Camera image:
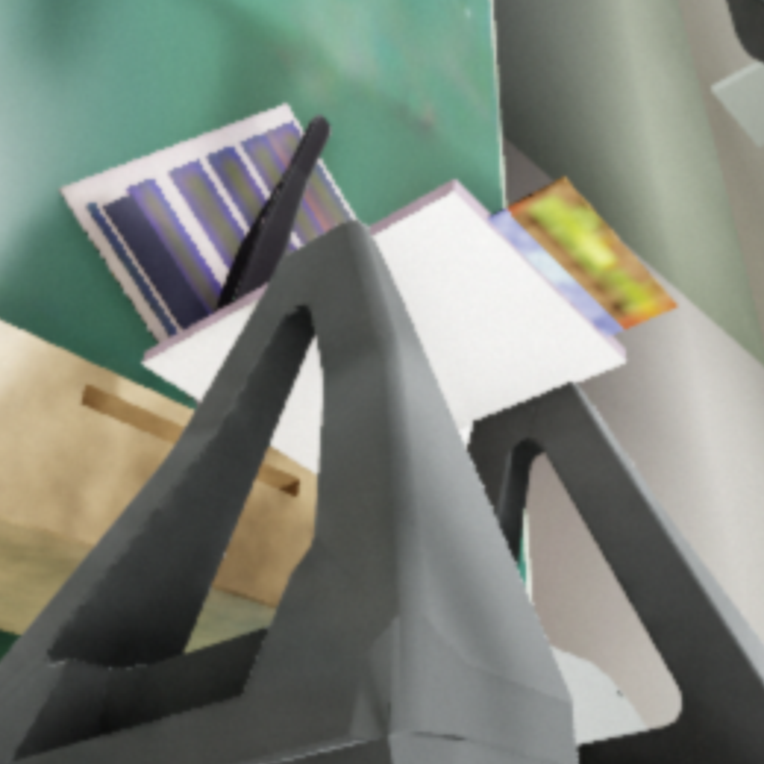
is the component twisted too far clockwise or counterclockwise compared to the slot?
clockwise
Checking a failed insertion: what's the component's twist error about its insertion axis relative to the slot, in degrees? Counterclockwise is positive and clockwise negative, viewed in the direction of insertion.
-6°
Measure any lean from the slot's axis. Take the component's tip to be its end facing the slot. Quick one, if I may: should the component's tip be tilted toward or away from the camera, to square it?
Away
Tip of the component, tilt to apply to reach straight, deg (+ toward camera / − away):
-3°
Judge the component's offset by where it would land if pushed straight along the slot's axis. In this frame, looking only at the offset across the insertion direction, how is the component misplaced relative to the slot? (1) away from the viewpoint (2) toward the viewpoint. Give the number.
1
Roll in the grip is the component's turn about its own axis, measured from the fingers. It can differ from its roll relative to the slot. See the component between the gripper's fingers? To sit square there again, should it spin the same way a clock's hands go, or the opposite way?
It should spin the opposite way to a clock's hands, by 5°.
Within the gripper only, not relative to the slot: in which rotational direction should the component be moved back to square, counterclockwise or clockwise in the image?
Counterclockwise
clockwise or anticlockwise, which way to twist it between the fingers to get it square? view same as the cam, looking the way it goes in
anticlockwise
